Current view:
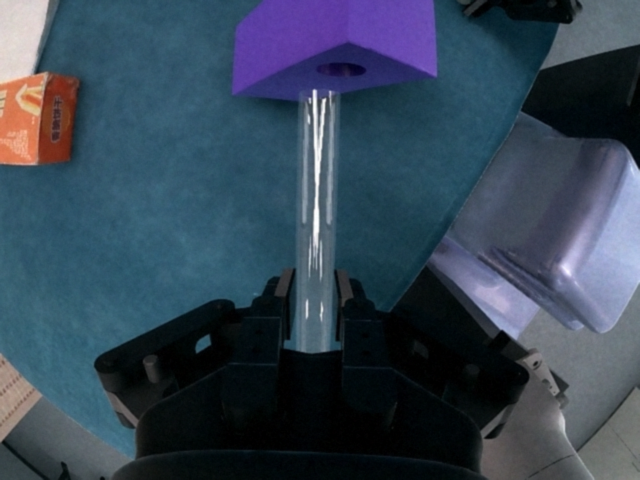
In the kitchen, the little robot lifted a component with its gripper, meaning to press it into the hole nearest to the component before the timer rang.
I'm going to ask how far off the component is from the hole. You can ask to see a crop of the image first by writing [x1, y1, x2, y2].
[220, 30, 450, 260]
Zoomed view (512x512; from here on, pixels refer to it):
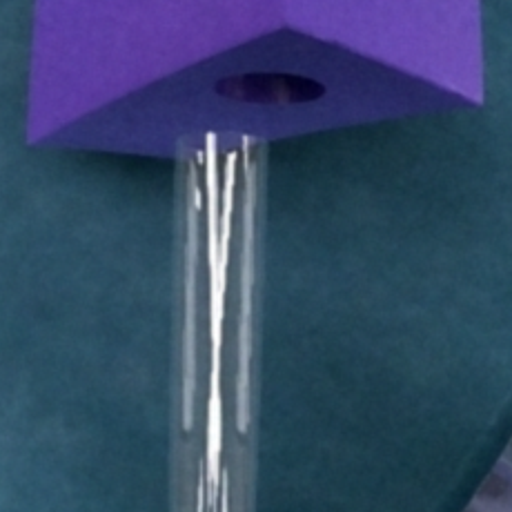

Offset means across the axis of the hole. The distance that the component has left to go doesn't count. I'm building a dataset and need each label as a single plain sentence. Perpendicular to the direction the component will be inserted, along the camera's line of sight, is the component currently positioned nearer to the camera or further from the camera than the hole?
It is positioned nearer to the camera.

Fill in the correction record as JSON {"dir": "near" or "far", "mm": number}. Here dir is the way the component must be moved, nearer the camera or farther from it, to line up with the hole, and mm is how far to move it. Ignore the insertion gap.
{"dir": "far", "mm": 3.5}

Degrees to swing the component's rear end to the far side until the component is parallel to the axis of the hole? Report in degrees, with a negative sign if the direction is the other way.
2

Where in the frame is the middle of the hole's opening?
(269, 89)

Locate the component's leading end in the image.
(222, 141)

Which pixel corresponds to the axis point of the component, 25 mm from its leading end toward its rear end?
(218, 254)

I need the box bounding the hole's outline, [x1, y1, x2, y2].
[212, 72, 326, 104]

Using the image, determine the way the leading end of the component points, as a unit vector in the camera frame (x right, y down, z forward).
[0.03, -0.97, -0.25]

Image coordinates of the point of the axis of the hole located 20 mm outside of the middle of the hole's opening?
(267, 174)

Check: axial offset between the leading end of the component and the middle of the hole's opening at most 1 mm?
No

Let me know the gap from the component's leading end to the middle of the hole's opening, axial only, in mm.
13.4 mm

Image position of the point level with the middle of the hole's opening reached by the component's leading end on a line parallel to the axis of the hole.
(223, 83)

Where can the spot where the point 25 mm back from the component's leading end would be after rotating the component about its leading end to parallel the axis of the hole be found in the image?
(219, 254)

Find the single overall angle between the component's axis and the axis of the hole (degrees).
2 degrees
